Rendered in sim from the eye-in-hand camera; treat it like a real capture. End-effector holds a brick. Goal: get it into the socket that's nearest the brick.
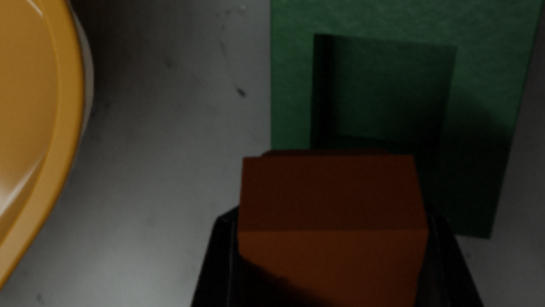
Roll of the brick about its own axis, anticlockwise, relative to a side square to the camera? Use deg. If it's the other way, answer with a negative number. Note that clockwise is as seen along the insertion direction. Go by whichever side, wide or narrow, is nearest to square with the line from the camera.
-4
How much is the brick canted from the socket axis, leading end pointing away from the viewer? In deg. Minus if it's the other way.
-9
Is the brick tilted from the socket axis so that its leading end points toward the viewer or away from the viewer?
Toward
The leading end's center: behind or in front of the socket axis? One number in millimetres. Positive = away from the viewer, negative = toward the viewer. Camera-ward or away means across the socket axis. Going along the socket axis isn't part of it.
+5.2
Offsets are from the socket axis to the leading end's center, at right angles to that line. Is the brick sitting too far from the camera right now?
Yes
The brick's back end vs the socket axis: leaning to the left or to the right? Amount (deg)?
Right, 15 deg
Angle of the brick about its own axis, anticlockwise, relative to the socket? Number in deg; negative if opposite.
0
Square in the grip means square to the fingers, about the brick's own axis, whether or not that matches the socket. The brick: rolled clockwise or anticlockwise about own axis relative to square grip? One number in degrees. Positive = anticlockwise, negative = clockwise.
0
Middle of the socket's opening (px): (377, 105)
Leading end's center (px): (324, 196)
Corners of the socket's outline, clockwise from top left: (313, 33), (457, 46), (437, 171), (309, 156)
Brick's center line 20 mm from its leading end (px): (329, 272)
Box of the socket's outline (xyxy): [309, 33, 457, 171]
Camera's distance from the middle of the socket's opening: 16.7 cm
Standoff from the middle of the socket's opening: 38.5 mm
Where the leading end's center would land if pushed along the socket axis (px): (351, 117)
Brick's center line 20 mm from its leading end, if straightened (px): (305, 254)
